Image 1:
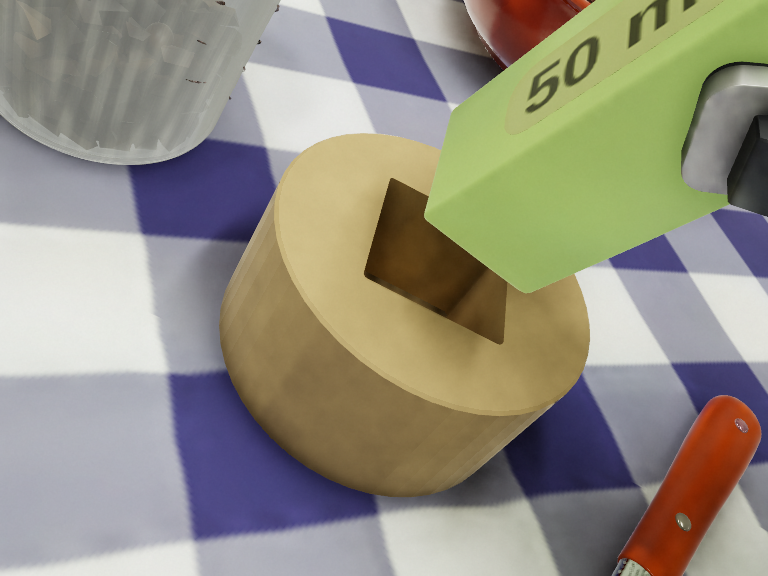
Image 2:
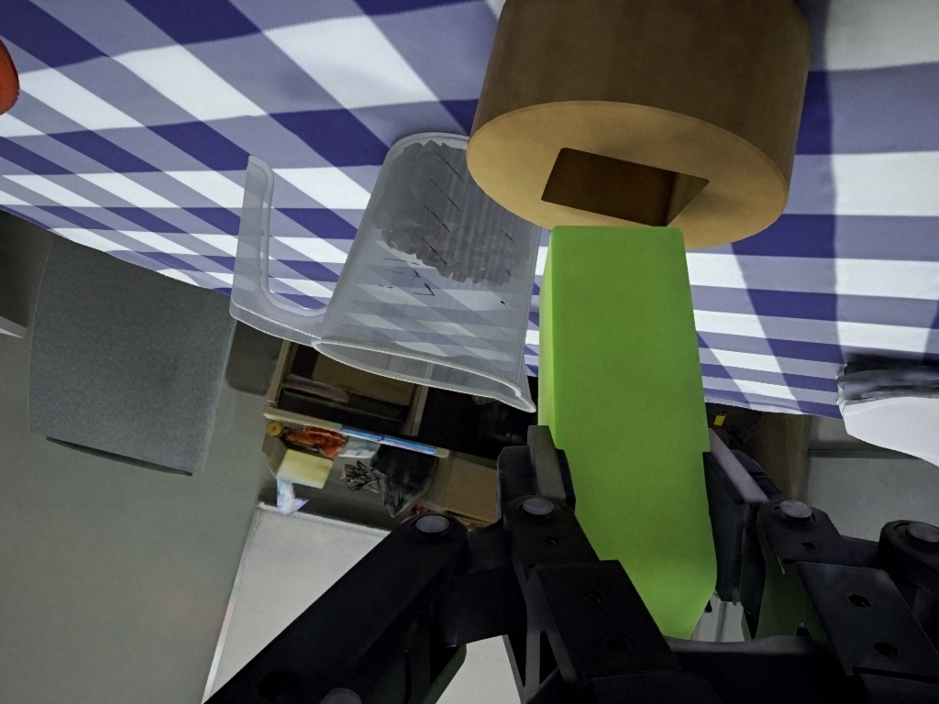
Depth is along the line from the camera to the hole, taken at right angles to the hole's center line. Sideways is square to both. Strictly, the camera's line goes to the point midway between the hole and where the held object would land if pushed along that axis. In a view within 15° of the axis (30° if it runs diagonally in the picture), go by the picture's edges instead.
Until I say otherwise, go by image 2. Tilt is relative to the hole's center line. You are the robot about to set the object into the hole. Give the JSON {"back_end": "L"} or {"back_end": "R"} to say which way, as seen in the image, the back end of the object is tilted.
{"back_end": "R"}
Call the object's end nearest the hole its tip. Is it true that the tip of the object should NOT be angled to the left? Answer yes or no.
yes
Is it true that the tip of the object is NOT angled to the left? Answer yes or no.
no
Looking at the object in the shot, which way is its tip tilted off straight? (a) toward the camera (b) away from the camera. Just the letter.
b
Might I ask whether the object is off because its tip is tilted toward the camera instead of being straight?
No
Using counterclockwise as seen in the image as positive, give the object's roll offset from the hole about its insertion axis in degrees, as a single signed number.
3
